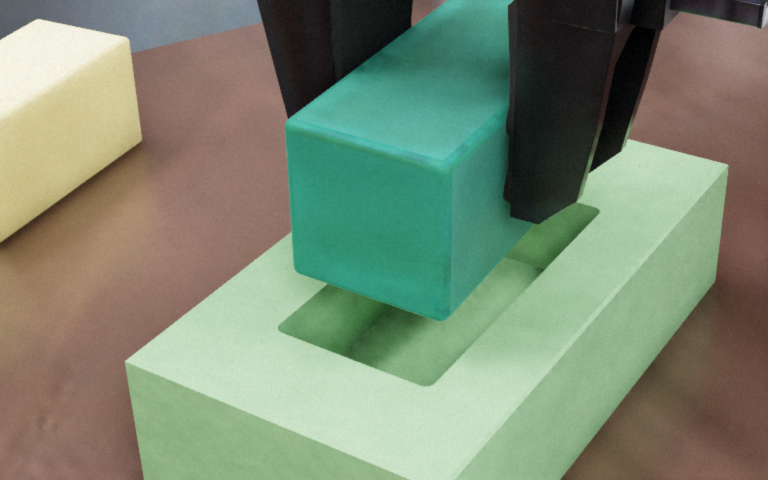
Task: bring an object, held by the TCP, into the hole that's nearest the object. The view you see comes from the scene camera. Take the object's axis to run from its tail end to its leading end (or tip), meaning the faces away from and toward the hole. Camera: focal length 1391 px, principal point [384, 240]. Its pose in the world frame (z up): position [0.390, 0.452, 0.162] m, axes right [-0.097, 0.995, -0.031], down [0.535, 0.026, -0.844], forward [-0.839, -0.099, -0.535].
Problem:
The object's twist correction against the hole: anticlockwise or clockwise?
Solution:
The twist correction is clockwise.

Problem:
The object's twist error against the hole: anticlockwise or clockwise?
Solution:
The twist error is anticlockwise.

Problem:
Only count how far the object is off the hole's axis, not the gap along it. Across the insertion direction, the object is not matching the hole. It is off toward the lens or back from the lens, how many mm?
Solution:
Back from the lens, 5.8 mm.

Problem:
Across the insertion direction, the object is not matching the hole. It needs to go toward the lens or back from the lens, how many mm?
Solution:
Toward the lens, 5.8 mm.

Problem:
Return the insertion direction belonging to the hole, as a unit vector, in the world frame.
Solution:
[0.00, 0.00, -1.00]

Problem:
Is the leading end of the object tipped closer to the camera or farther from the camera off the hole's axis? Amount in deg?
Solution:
farther, 1°

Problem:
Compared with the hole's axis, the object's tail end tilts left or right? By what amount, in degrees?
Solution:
right, 1°

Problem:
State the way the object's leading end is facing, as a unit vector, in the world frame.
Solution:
[-0.02, -0.02, -1.00]

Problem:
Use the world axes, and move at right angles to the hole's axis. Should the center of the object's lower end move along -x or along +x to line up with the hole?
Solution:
+x

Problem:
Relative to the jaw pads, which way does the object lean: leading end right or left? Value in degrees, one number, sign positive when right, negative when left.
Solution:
0
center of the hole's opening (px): [447, 266]
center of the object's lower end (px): [454, 212]
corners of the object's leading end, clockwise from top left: [289, 274], [462, 120], [599, 157], [444, 327]
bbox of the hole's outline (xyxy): [272, 169, 603, 388]
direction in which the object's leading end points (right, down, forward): [0.01, 0.84, 0.55]
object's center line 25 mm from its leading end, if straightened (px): [453, 83]
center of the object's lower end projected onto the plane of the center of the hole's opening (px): [454, 248]
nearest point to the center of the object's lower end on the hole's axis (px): [447, 229]
